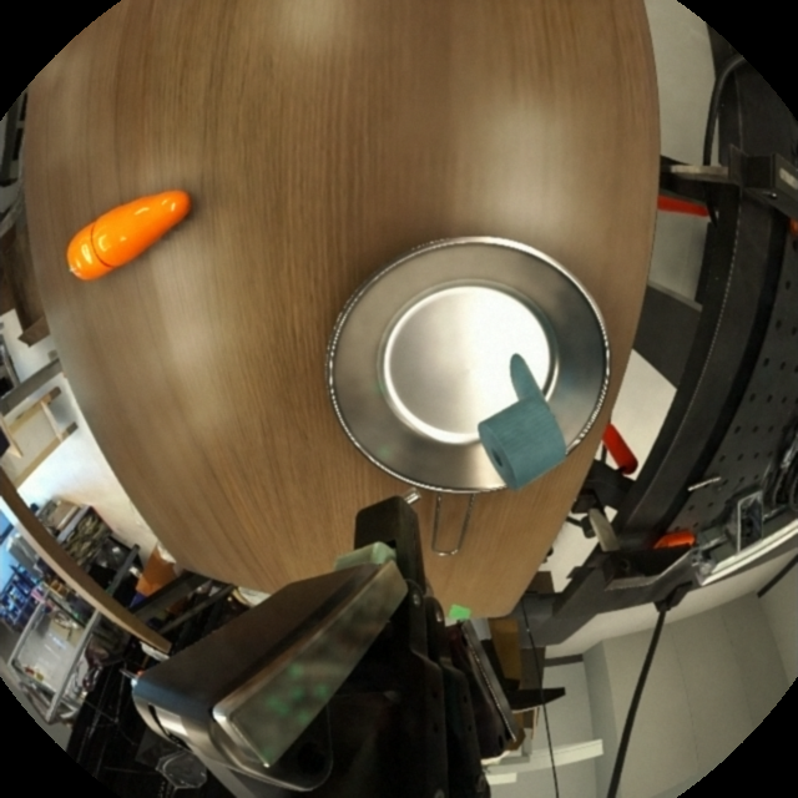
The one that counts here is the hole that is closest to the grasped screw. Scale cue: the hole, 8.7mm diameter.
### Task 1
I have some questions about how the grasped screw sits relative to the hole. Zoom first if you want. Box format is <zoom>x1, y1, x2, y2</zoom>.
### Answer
<zoom>400, 400, 530, 530</zoom>
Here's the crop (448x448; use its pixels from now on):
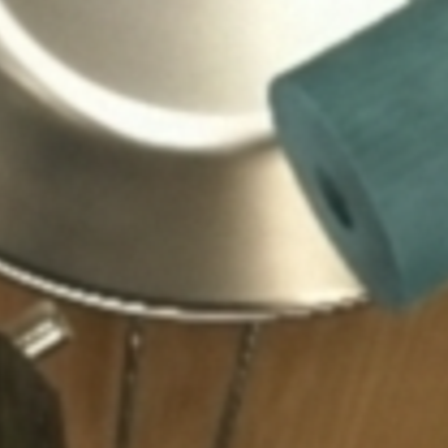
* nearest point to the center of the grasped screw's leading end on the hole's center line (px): x=70, y=339
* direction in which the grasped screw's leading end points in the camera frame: [0.83, -0.56, -0.06]
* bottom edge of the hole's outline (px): x=350, y=230
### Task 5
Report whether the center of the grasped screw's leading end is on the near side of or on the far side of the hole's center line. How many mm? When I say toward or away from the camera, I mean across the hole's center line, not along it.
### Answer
Unclear from this view: probably between 6.0 mm to the near side and 5.0 mm to the far side. A closer look or another angle would help.
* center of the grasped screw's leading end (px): x=59, y=319
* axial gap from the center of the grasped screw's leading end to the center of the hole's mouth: 34.9 mm
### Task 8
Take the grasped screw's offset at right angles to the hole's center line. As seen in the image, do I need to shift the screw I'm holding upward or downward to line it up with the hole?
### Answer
downward
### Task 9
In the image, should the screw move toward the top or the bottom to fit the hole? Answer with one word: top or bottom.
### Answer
bottom
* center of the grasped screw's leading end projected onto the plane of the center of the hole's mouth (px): x=326, y=174
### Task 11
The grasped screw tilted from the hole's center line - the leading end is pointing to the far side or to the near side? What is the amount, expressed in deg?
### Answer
8° to the near side
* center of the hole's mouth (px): x=333, y=197
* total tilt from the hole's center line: 9°
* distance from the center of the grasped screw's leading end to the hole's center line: 4.0 mm
